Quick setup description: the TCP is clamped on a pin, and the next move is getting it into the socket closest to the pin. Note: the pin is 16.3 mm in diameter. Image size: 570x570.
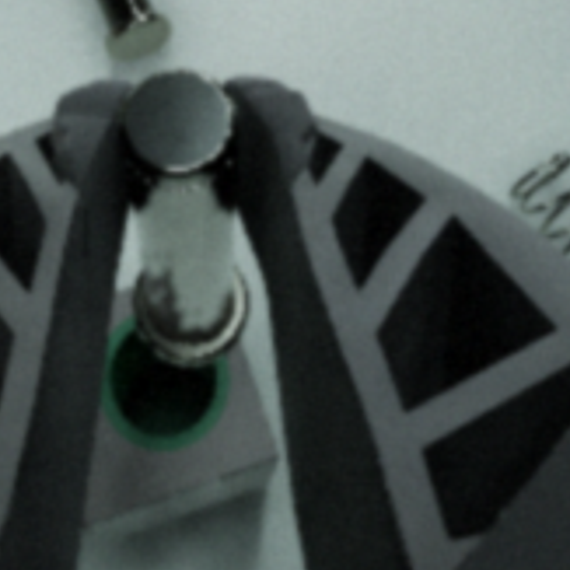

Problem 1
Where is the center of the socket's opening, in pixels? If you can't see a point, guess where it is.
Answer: (163, 376)
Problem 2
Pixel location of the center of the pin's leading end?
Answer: (191, 305)
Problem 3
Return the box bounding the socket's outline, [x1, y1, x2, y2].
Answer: [109, 319, 216, 436]
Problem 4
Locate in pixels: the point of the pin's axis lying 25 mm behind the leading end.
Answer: (186, 241)
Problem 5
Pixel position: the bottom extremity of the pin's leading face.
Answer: (192, 367)
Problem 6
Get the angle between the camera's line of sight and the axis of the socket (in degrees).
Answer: 10
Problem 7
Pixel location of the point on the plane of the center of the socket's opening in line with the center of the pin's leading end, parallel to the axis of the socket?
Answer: (193, 352)
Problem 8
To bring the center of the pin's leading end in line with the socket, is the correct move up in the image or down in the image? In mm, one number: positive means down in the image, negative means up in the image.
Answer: 3.6
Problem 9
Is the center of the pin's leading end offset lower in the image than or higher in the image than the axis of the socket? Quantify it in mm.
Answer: 3.6 mm higher
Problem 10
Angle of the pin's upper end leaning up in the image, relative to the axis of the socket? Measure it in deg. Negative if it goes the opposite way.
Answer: 4
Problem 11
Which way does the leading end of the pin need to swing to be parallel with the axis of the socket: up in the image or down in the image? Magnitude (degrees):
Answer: 4° up
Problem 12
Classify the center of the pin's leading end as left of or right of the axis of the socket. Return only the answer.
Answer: Right
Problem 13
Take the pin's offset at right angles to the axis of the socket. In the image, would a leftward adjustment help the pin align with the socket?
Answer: Yes
